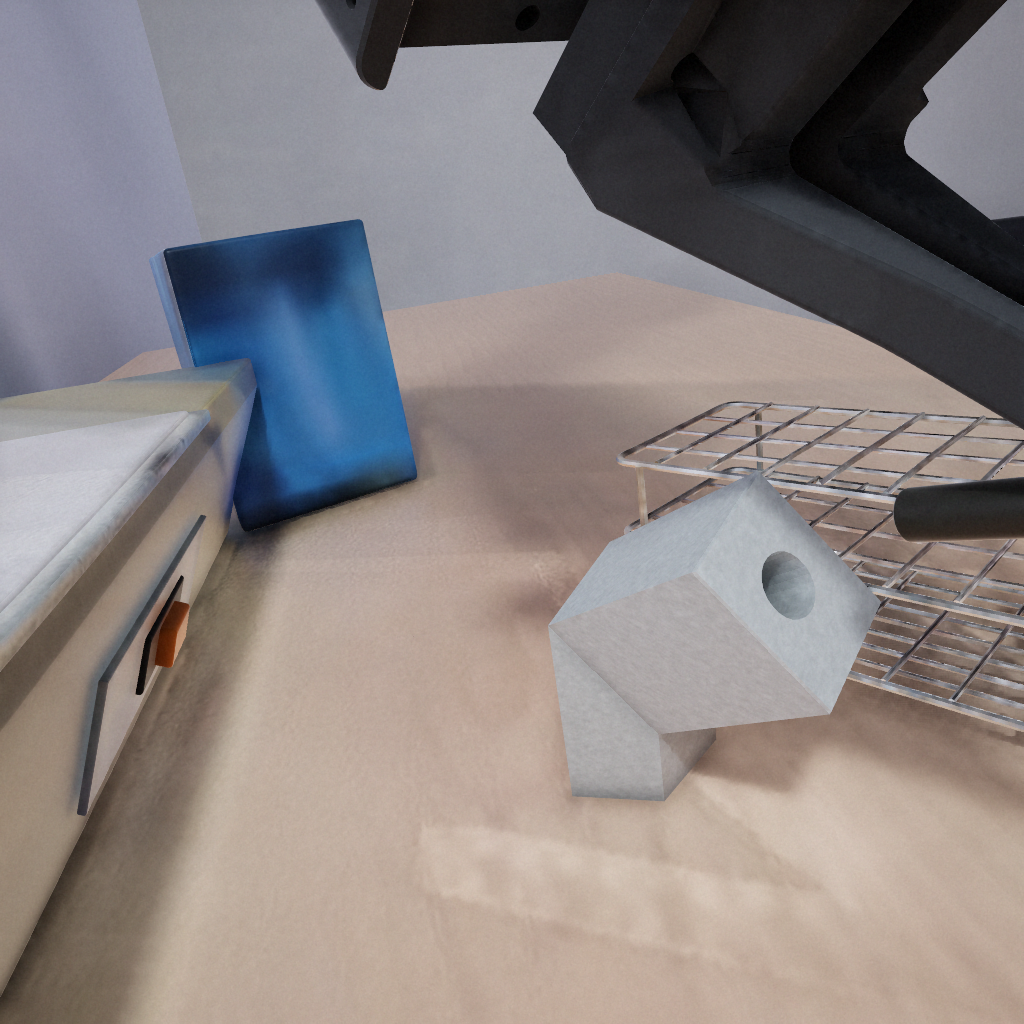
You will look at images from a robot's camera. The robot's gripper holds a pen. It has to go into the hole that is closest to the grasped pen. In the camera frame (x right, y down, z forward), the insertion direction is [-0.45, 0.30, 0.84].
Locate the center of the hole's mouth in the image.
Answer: [788, 585]

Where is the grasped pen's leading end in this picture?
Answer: [906, 515]

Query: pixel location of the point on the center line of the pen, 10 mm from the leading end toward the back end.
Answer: [979, 510]

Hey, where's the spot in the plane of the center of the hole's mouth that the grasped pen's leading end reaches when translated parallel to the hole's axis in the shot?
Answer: [769, 562]

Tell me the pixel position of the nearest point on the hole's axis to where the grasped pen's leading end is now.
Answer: [929, 542]

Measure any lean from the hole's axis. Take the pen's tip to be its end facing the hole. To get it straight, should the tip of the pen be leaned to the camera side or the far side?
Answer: Lean it 2° to the far side.

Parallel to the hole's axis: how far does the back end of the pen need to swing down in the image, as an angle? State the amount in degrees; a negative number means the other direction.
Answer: -14

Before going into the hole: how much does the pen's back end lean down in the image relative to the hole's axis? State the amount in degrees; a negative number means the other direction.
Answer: 14

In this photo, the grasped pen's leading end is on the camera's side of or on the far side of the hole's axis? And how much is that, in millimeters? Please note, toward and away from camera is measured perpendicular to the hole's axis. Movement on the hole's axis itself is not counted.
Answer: Camera's side, 3 mm

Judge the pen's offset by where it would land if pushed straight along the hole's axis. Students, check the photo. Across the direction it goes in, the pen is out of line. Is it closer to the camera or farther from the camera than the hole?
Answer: Closer

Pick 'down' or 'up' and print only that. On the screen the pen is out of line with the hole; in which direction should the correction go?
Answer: down

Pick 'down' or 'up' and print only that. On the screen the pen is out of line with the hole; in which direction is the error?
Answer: up
